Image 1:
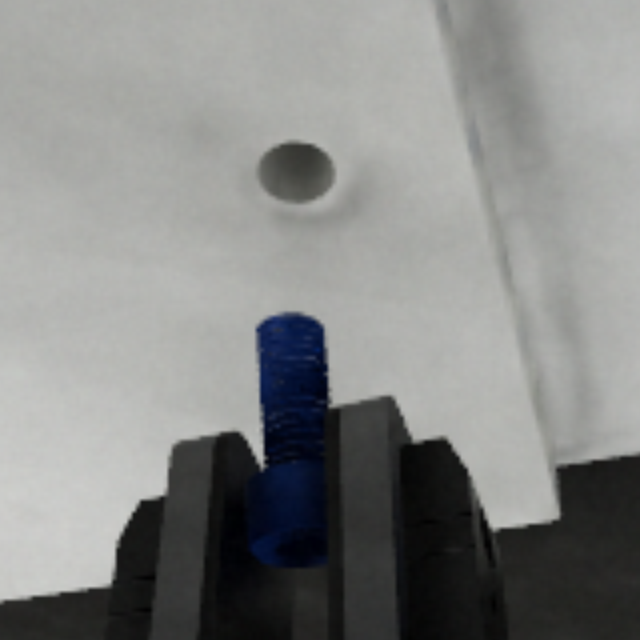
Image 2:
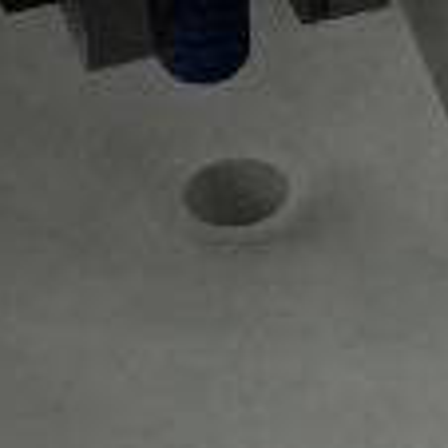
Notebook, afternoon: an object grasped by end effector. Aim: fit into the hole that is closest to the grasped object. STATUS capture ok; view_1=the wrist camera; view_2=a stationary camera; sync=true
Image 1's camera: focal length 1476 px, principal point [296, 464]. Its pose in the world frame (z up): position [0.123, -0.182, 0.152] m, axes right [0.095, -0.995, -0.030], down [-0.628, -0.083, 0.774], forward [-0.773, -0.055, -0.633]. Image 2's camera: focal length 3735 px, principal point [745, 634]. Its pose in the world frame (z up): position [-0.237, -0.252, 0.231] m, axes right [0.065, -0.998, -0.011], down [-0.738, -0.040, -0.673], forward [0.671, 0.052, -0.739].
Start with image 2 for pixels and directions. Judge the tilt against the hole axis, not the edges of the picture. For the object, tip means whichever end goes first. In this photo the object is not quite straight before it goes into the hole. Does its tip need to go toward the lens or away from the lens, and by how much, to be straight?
Toward the lens, 16.4°

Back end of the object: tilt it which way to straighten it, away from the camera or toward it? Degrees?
Away from the camera, 16.4°

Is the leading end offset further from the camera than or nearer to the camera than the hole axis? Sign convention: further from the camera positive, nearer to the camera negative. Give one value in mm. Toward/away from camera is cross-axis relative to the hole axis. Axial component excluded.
-5.3
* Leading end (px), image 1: [290, 328]
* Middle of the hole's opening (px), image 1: [296, 174]
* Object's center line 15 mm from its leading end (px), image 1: [298, 450]
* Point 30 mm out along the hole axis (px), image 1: [288, 359]
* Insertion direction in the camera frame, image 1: [0.03, -0.77, 0.63]
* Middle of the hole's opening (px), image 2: [236, 190]
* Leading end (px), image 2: [204, 48]
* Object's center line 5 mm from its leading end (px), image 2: [201, 12]
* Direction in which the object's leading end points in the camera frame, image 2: [-0.09, 0.45, 0.89]
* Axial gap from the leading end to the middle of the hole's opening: 20.2 mm
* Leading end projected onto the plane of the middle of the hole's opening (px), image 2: [231, 231]
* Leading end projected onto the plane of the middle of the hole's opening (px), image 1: [295, 208]

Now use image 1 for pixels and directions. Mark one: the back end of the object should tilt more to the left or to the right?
left

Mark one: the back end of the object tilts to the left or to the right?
right

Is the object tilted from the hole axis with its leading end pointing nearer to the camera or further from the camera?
Nearer

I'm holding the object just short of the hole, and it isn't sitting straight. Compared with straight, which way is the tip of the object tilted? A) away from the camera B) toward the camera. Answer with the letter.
B
